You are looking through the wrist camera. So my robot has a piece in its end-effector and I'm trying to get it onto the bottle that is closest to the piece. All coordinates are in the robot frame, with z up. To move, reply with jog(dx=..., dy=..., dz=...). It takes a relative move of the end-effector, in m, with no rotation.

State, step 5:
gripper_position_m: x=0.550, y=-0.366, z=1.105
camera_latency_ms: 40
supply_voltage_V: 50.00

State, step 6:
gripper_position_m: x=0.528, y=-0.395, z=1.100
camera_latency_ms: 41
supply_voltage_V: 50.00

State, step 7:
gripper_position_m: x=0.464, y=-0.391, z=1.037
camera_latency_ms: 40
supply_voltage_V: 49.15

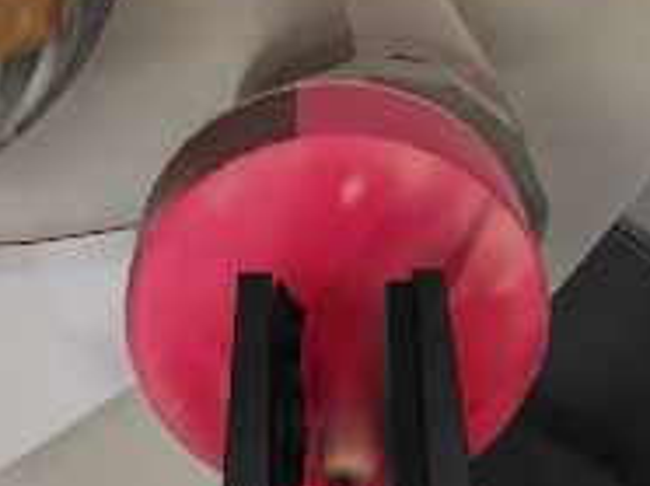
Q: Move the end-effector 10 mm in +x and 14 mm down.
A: jog(dx=0.010, dy=0.000, dz=-0.014)
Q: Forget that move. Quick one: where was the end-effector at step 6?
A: x=0.528, y=-0.395, z=1.100
